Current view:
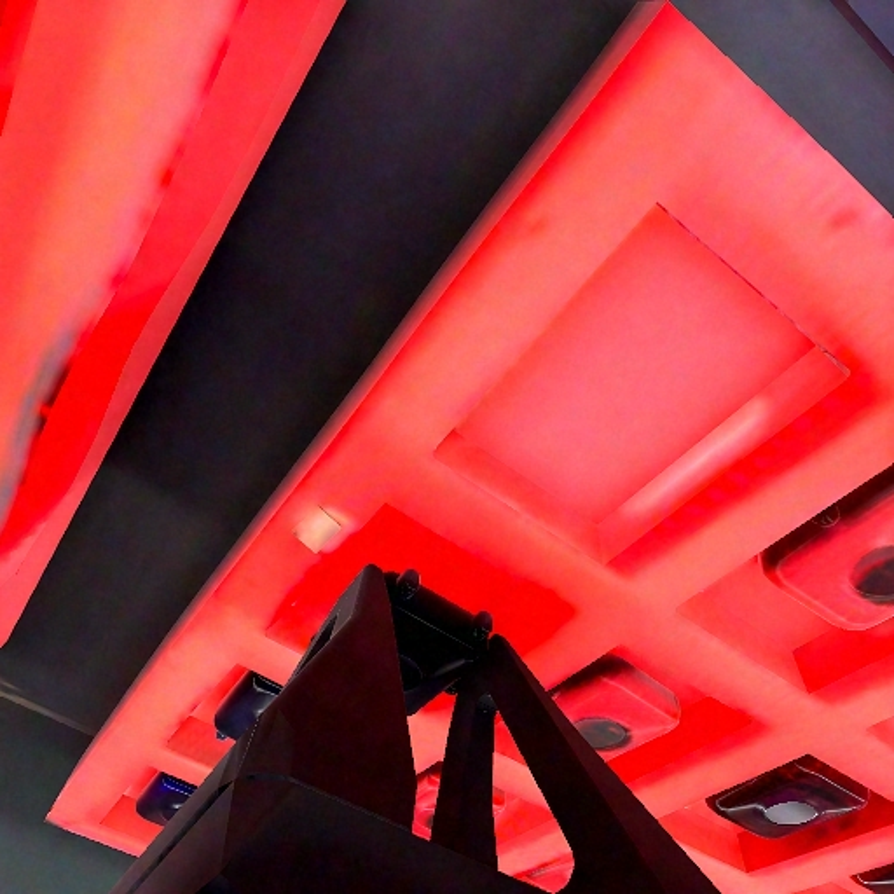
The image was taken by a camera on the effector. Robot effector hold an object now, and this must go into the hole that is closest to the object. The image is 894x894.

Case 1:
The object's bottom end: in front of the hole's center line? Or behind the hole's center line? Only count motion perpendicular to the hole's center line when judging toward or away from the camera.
behind
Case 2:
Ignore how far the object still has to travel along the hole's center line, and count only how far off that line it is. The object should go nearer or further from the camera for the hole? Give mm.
Nearer, 5.2 mm.
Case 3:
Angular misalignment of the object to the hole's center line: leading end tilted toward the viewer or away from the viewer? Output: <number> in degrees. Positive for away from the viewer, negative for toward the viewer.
1.4
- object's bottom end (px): (396, 636)
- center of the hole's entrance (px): (399, 619)
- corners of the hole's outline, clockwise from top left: (386, 499), (554, 602), (409, 710), (262, 635)
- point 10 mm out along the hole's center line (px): (393, 653)
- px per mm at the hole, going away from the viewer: 2.6
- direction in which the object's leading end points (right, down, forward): [0.08, -0.54, 0.84]
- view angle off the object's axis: 51.0 degrees
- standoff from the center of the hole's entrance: 1.1 mm
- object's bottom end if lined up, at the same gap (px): (399, 623)
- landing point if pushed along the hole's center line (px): (397, 633)
